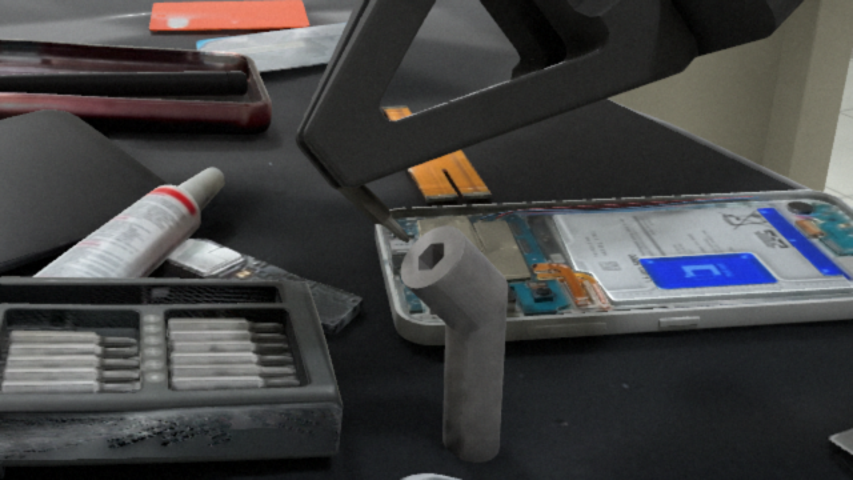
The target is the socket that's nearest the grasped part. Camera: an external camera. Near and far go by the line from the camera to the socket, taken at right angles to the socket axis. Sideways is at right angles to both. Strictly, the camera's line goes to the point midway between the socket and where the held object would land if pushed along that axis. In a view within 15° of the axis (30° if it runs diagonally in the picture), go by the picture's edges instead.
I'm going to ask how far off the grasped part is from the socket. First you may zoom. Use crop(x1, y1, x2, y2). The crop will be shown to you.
crop(320, 130, 490, 300)
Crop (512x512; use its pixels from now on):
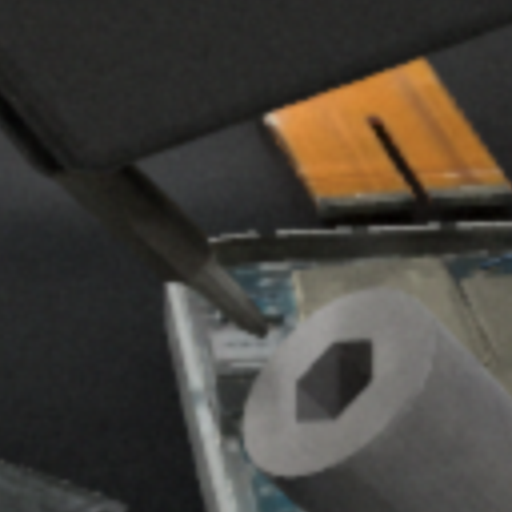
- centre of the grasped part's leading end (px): [263, 332]
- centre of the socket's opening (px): [334, 380]
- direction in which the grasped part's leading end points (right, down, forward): [0.56, 0.54, 0.63]
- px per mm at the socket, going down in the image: 14.3
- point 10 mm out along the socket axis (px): [249, 295]

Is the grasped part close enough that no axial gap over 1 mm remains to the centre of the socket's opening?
yes
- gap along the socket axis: 0.7 mm
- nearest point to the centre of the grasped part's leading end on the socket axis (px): [328, 374]
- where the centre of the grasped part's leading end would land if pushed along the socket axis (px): [269, 338]

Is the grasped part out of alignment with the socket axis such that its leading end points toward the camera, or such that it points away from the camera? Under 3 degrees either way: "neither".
away

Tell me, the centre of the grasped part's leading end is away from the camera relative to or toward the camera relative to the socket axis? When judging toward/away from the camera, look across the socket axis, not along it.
away

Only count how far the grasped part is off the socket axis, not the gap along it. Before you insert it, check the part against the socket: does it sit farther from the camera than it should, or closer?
Farther
